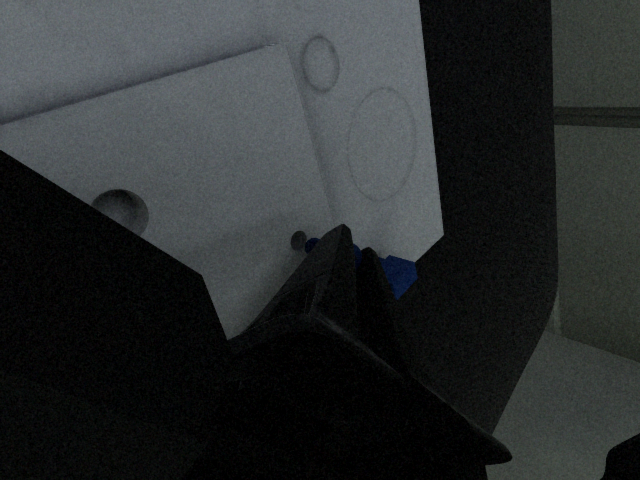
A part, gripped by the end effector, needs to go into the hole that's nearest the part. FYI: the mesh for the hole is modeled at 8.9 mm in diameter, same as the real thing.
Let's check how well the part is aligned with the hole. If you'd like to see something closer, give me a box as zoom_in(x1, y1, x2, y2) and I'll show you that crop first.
zoom_in(260, 190, 360, 290)
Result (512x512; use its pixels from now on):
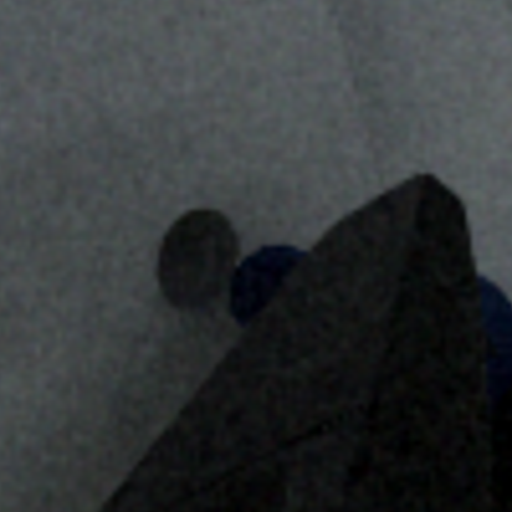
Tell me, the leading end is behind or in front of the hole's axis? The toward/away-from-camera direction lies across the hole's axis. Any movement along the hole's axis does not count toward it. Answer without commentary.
Behind
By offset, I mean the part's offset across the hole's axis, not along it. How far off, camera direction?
4.7 mm too far from the camera.
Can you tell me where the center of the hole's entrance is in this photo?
(199, 260)
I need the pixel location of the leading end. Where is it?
(269, 289)
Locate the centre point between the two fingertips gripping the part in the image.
(445, 266)
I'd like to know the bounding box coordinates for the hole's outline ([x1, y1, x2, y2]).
[158, 209, 238, 310]
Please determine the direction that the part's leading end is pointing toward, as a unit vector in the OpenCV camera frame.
[-0.51, -0.16, 0.84]
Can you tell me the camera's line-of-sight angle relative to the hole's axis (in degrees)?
42
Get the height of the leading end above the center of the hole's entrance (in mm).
4.5
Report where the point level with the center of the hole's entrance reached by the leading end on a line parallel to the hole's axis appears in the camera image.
(234, 278)
